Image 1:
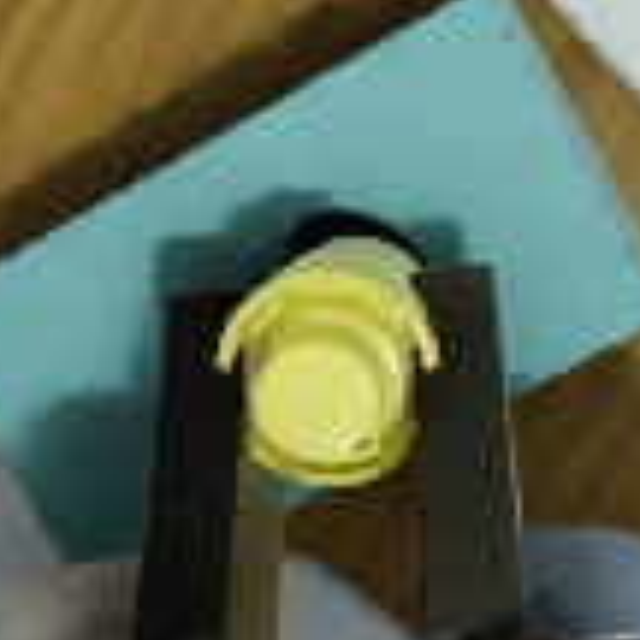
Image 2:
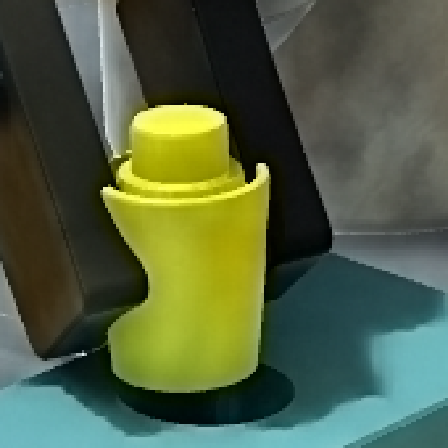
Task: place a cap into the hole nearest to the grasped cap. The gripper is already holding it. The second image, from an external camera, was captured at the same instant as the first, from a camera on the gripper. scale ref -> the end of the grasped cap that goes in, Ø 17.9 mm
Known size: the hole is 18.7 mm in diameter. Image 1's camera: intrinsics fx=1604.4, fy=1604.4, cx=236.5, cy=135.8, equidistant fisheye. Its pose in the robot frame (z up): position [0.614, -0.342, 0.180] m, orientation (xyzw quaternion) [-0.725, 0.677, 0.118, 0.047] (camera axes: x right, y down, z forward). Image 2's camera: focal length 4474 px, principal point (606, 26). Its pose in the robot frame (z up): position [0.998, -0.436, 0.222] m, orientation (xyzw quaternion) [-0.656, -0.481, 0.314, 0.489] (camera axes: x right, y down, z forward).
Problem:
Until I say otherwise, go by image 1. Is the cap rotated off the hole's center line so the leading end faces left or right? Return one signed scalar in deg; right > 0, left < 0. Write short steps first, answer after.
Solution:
Leading end at (358, 316)
20 mm back along its center line: (328, 376)
If it were straight, that would be at (319, 365)
The difference has a component of 9.5 px right
At about 12.08 px/mm, that's 9.5 / 12.08 = 0.8 mm
Its back end leans asin(0.8 / 20) = 2° that way, so its leading end points left
Answer: -2

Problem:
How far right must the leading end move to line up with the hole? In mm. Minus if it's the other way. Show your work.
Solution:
Leading end at (358, 316), hole at (340, 306)
Gap along the axis ≈ 2.8 mm
Pushed straight in, it lands at (363, 310)
Its miss has a component of 22.9 px right
Scale that way ≈ 10.35 px/mm
Offset = 22.9 / 10.35 = 2.2 mm
Answer: -2.2

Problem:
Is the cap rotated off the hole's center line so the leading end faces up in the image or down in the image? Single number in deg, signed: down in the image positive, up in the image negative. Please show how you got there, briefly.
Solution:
Leading end at (358, 316)
20 mm back along its center line: (328, 376)
If it were straight, that would be at (319, 365)
The difference has a component of 10.3 px down in the image
At about 11.88 px/mm, that's 10.3 / 11.88 = 0.9 mm
Its back end leans asin(0.9 / 20) = 3° that way, so its leading end points up in the image
Answer: -3
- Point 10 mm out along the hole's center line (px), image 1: (321, 327)
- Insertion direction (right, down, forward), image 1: [0.23, -0.09, 0.97]
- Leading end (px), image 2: (185, 365)
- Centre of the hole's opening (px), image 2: (205, 389)
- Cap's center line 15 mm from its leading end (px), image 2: (181, 230)
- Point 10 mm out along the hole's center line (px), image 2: (208, 301)
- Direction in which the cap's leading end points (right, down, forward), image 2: [0.00, 0.95, 0.30]
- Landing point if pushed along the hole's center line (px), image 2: (184, 390)

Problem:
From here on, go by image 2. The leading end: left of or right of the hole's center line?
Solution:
Left

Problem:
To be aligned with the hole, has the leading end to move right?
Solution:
Yes
